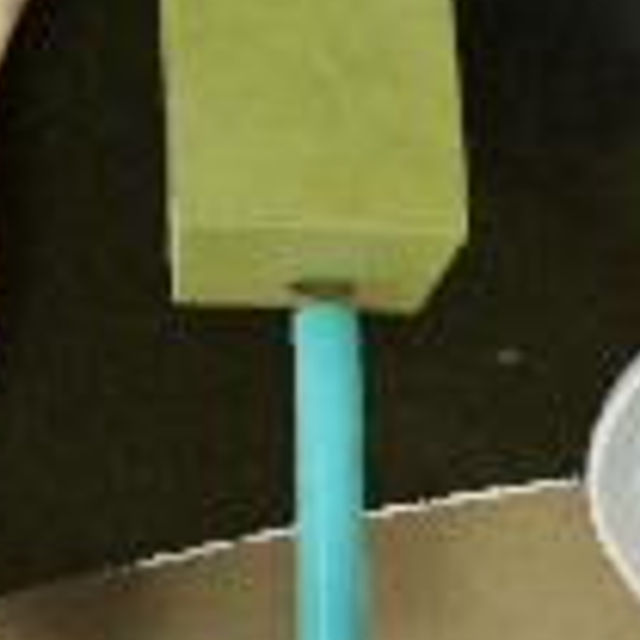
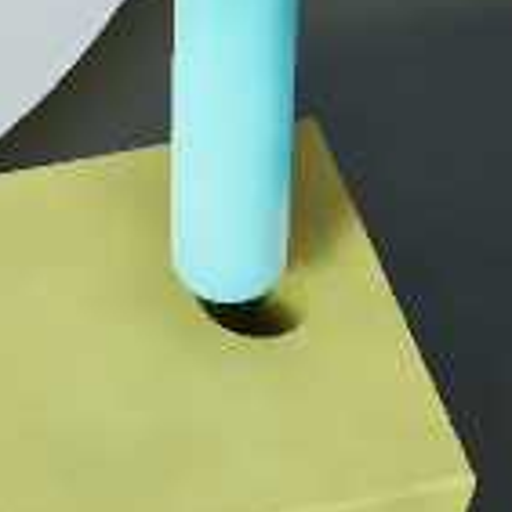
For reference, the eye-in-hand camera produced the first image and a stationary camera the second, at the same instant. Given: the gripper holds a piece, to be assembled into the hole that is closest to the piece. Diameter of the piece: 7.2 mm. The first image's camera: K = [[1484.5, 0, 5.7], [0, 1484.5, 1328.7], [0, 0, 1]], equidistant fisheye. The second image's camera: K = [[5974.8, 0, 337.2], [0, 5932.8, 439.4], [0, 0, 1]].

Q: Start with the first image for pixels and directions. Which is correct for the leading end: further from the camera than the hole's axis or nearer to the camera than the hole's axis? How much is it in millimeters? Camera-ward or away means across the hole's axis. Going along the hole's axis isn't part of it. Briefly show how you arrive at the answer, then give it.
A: The first image: leading end at (325, 311), hole at (323, 287)
The second image: leading end at (228, 261), hole at (254, 288)
Let g be the gap along the axis, d the offset away from the first image's camera, and s the offset to the right in the first image
s ≈ 0.1 mm
In the first image it looks 2.9 mm out along the axis: 0.96 g + 0.29 d = 2.9
In the second image it looks -2.0 mm across the axis (right is positive): 0.78 d - 0.62 s = -2.0
Solving: g = 3.8 mm, d = -2.5 mm
=> Nearer, 2.5 mm

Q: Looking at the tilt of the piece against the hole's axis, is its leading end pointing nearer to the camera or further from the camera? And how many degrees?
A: Further, 9 degrees
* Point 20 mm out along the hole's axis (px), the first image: (328, 446)
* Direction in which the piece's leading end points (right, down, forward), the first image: [0.01, -0.97, -0.25]
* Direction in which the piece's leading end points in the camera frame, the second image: [-0.03, 0.52, 0.85]
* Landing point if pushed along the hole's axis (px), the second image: (219, 297)
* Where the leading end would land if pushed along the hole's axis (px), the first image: (324, 281)

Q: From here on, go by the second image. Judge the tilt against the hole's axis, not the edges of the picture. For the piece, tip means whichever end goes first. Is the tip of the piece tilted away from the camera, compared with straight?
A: Yes

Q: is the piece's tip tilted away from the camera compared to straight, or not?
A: yes

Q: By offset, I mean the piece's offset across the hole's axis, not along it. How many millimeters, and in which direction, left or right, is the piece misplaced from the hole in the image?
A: 2.0 mm, left

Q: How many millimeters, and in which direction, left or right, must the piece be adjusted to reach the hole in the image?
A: 2.0 mm, right
